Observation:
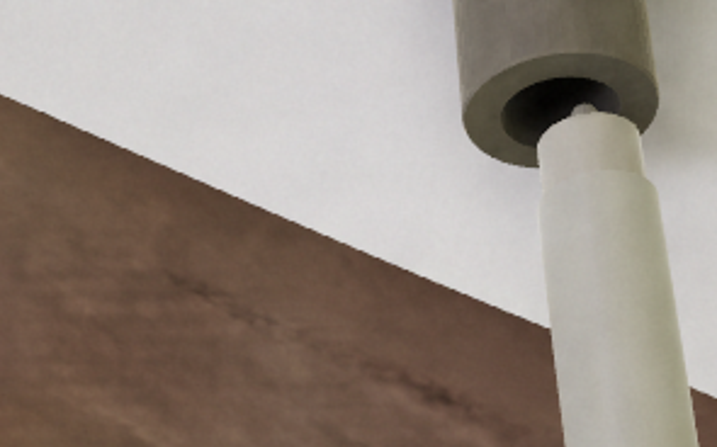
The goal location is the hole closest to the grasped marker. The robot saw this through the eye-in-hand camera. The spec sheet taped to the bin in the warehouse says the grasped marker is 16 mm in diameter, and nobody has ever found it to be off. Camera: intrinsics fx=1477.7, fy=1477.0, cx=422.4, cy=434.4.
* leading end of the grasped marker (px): (583, 106)
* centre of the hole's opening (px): (560, 114)
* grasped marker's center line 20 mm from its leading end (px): (600, 230)
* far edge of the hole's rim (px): (565, 148)
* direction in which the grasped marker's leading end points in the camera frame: [-0.06, -0.90, 0.43]
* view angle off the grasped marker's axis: 52.5 degrees
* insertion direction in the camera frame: [-0.06, -0.92, 0.40]
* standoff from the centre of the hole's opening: 1.5 mm
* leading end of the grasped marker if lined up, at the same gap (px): (561, 123)
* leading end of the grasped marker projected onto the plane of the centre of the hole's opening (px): (582, 97)

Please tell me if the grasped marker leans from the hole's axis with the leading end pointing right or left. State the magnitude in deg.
0.7 degrees left

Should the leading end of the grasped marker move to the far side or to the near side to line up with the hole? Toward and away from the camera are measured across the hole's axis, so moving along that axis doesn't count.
far side

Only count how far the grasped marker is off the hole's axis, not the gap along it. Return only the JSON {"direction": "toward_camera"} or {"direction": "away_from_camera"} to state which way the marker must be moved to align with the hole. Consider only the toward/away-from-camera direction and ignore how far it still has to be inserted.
{"direction": "away_from_camera"}

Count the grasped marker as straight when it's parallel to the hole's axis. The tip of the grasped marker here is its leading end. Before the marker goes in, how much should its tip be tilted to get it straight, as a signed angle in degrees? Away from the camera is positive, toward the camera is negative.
-2.3°

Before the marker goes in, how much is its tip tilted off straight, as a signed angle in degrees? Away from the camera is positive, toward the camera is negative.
+2.3°
